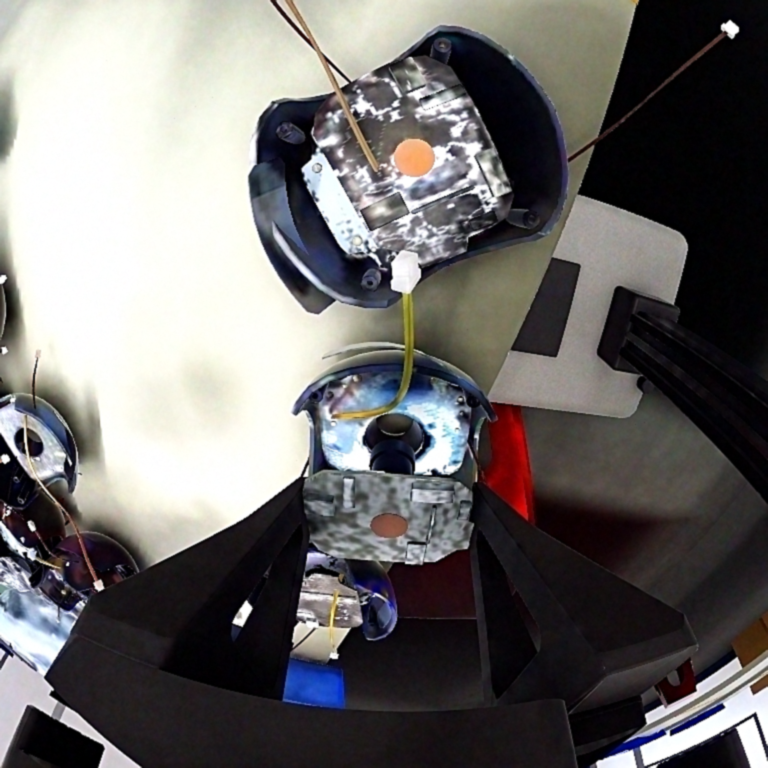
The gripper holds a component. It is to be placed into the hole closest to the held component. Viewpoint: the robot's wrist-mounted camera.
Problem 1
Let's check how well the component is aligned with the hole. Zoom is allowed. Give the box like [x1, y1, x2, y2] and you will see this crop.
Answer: [300, 330, 540, 570]
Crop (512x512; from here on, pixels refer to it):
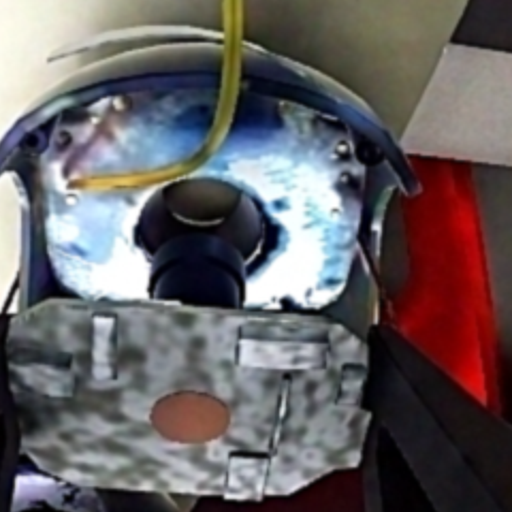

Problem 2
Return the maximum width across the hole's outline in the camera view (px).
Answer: 126 px

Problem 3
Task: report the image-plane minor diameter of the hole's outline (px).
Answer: 102 px

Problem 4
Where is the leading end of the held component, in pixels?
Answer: (198, 269)

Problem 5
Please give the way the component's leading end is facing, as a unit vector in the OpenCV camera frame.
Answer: [0.05, -0.46, 0.88]

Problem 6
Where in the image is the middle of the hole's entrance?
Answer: (200, 231)

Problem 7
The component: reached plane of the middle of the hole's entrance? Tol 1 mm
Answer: no

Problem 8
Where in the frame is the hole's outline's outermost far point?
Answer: (197, 281)

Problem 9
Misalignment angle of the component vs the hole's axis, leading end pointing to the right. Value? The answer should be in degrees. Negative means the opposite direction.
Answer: 0

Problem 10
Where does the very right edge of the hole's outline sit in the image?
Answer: (263, 234)

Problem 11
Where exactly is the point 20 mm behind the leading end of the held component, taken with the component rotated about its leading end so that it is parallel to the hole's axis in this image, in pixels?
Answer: (193, 350)

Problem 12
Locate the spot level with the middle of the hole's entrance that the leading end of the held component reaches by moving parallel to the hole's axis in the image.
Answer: (200, 216)

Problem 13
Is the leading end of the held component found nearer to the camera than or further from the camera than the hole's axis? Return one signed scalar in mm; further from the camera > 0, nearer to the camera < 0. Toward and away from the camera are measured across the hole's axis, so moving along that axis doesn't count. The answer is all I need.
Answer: -3.5

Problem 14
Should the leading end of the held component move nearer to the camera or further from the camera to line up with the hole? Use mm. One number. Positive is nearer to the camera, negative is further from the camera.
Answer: -3.5

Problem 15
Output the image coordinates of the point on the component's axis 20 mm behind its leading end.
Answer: (193, 351)
